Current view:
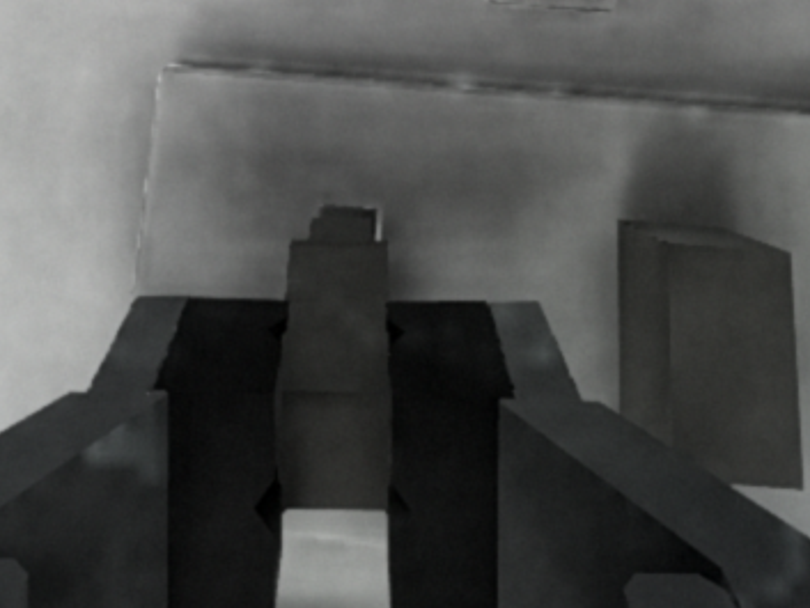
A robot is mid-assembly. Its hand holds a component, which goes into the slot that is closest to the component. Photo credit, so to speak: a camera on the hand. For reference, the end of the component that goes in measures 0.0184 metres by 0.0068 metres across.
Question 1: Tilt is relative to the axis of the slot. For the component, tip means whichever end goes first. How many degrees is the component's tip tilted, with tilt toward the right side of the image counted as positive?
2°
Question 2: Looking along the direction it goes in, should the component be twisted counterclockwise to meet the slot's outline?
No.
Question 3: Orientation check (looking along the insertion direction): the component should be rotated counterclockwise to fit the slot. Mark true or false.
False
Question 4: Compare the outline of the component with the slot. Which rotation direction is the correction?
Clockwise
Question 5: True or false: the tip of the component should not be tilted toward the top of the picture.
True
